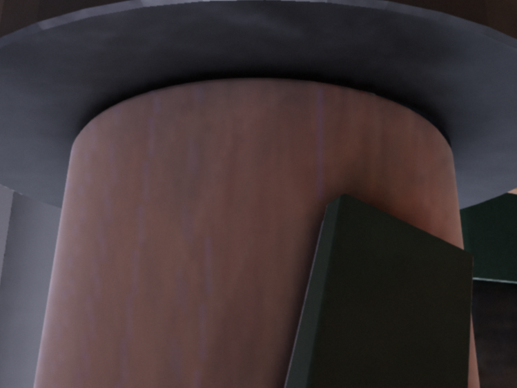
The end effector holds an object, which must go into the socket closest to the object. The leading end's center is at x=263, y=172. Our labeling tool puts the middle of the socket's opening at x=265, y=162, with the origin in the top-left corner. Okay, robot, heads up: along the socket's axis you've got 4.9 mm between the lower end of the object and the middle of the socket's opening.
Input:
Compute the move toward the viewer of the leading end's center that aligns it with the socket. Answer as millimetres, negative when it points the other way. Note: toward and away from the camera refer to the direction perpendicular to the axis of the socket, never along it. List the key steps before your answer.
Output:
Leading end at x=263, y=172, socket at x=265, y=162
Gap along the axis ≈ 4.9 mm
Pushed straight in, it lands at x=264, y=151
Its miss has a component of 10.9 px toward the viewer
Scale that way ≈ 1.58 px/mm
Offset = 10.9 / 1.58 = 6.9 mm
Final answer: -6.9
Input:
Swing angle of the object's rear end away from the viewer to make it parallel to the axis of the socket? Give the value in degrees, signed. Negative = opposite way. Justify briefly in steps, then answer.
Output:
If it were straight, the object would be seen about 71° from end-on
It's seen about 67° from end-on
Its rear end leans 71 - 67 = 4° toward the viewer, so its leading end points away from the viewer
Final answer: +4
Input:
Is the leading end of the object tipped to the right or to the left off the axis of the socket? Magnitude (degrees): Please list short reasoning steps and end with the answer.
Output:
Leading end at x=263, y=172
30 mm back along its center line: x=261, y=315
If it were straight, that would be at x=263, y=317
The difference has a component of 2.0 px to the left
At about 5.14 px/mm, that's 2.0 / 5.14 = 0.4 mm
Its rear end leans asin(0.4 / 30) = 1° that way, so its leading end points to the right
Final answer: 1 degree right
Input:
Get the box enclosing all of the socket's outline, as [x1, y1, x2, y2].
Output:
[75, 80, 451, 212]
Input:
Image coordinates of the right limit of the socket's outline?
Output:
x=445, y=162
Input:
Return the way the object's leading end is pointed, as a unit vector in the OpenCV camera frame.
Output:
[0.00, -0.89, 0.46]
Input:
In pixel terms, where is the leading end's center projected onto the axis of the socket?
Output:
x=265, y=182
